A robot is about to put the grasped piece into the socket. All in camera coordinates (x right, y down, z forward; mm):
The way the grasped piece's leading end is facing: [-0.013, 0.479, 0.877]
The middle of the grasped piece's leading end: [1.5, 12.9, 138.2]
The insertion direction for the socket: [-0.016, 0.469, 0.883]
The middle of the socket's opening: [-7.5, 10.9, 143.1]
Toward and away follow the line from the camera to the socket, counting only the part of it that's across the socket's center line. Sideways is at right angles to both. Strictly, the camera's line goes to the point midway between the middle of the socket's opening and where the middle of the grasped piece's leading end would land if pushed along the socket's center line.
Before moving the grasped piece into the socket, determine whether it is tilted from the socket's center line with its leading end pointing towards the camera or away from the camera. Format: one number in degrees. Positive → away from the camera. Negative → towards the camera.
-1
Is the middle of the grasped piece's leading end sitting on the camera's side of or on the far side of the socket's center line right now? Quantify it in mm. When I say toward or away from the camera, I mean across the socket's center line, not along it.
Camera's side, 4.2 mm
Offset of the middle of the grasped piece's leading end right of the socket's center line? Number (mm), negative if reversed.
+8.8
